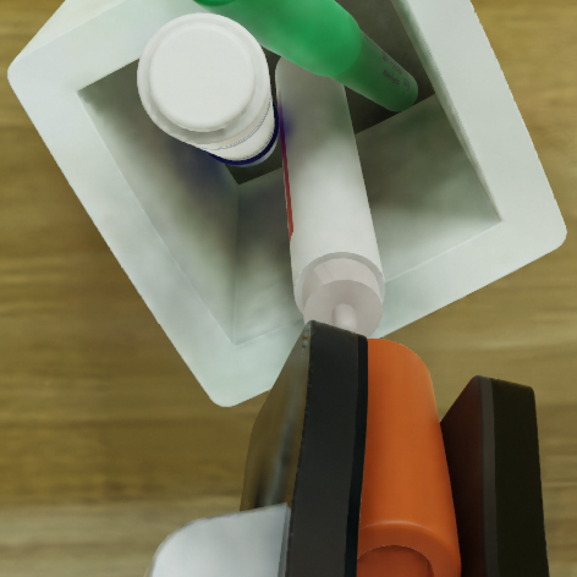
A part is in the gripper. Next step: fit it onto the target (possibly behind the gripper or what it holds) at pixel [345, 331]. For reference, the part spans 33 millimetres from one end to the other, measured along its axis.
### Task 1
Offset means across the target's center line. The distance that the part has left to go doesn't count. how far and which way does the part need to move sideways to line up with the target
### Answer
1.9 mm left

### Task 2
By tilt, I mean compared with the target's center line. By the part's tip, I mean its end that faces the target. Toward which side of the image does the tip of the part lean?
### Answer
Right

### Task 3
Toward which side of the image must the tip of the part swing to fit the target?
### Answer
Left

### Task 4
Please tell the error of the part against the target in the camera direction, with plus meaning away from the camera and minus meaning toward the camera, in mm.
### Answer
-3.0 mm

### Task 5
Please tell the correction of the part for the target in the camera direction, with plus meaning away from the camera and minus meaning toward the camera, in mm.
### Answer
+3.0 mm

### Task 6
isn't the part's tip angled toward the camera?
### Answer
yes

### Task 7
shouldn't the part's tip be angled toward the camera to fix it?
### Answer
no
